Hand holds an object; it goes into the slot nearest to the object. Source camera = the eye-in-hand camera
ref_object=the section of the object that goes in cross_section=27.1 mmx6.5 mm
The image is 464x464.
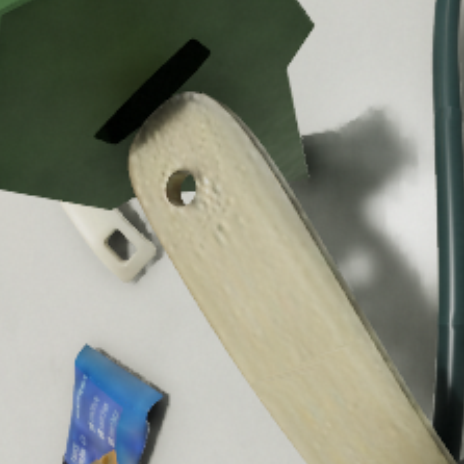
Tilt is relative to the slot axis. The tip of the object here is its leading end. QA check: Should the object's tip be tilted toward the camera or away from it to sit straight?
The tip should be tilted 6° away from the camera.
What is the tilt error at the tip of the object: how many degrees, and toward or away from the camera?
6° toward the camera
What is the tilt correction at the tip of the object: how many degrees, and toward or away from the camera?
6° away from the camera
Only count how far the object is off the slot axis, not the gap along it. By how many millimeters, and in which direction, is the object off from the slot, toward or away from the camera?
4 mm away from the camera
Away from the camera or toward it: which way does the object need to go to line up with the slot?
toward
